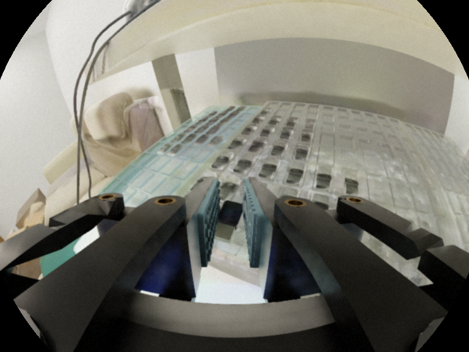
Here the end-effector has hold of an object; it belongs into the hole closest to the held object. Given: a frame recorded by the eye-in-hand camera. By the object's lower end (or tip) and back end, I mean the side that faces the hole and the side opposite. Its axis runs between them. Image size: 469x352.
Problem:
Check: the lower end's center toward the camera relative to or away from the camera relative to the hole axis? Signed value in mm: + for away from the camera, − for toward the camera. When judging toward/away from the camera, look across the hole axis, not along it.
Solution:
-1
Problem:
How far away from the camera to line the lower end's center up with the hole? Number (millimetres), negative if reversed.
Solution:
+1
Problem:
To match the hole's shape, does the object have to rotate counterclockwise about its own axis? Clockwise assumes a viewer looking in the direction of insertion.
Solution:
no
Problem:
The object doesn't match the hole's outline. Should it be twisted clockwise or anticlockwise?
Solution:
clockwise
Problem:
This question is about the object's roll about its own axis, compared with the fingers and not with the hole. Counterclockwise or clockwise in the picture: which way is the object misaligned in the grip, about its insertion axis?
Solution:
clockwise
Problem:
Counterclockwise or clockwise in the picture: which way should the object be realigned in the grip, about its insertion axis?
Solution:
counterclockwise
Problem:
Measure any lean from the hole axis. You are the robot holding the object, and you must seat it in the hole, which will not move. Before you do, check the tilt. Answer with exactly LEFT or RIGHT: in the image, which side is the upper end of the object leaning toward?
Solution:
RIGHT
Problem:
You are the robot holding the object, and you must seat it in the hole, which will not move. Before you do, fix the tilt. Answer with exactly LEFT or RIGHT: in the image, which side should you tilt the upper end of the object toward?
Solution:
LEFT
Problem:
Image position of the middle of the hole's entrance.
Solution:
(234, 231)
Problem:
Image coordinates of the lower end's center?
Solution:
(228, 223)
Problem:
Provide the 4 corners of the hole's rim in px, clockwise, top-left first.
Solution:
(233, 210), (256, 216), (235, 255), (210, 245)
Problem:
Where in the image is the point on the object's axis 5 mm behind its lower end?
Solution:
(228, 219)
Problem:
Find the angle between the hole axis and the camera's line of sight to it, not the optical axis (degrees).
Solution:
33°
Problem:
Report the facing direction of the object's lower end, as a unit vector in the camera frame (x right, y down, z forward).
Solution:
[-0.01, 0.75, 0.66]
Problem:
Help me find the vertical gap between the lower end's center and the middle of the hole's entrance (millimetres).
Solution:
13 mm
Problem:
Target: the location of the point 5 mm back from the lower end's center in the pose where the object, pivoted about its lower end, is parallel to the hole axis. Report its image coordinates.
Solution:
(226, 219)
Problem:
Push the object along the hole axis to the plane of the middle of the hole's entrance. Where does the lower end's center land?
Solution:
(231, 233)
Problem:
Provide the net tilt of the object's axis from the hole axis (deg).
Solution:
10°
